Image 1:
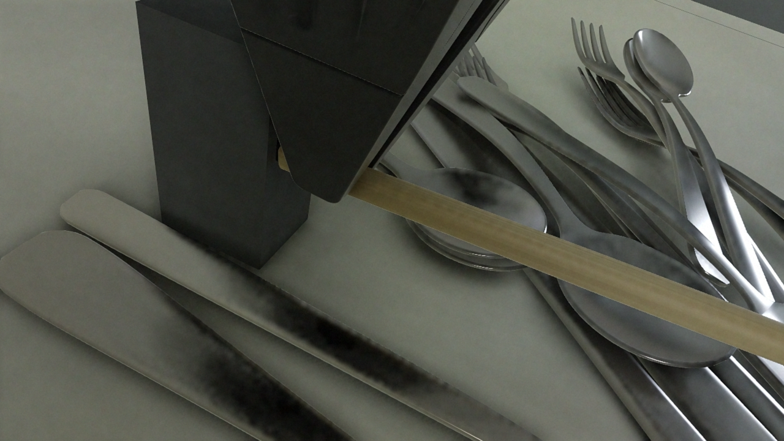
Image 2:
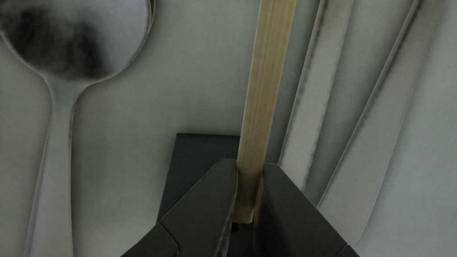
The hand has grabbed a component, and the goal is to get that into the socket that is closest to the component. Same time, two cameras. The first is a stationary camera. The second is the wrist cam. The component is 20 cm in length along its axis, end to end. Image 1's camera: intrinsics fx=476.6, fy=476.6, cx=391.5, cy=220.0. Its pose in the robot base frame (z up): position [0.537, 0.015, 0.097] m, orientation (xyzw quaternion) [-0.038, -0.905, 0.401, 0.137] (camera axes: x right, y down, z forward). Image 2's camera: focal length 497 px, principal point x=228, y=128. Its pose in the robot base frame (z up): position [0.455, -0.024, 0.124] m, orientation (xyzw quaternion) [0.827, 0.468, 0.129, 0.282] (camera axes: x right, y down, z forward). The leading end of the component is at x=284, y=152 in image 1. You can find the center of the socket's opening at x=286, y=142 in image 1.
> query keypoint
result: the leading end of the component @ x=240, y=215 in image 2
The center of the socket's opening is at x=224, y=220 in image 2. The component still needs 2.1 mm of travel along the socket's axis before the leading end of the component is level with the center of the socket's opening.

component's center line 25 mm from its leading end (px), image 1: x=386, y=191
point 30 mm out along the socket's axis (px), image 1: x=406, y=194
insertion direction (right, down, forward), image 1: [-0.90, -0.40, 0.16]
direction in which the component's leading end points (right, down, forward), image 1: [-0.89, -0.36, 0.29]
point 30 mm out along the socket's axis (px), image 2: x=227, y=123
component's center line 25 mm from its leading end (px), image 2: x=253, y=144
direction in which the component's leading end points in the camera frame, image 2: [-0.09, 0.73, 0.68]
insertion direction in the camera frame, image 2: [-0.02, 0.81, 0.59]
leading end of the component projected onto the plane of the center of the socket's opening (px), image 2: x=240, y=221
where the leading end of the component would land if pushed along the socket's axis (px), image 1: x=276, y=149

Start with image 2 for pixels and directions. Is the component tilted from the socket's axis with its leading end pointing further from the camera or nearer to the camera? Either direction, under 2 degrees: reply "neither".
further

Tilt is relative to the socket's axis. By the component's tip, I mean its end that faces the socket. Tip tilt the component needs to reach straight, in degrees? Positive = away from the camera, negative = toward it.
-7°

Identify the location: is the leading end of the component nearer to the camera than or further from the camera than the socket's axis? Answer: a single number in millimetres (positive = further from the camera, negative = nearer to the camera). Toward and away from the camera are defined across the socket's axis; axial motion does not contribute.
0

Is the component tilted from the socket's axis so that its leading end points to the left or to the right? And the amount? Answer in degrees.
4 degrees left

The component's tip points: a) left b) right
a

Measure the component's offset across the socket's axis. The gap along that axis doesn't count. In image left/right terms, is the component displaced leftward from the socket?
No

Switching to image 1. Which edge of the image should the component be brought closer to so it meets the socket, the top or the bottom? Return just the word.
top

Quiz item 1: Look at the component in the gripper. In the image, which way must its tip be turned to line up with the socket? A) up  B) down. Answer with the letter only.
A
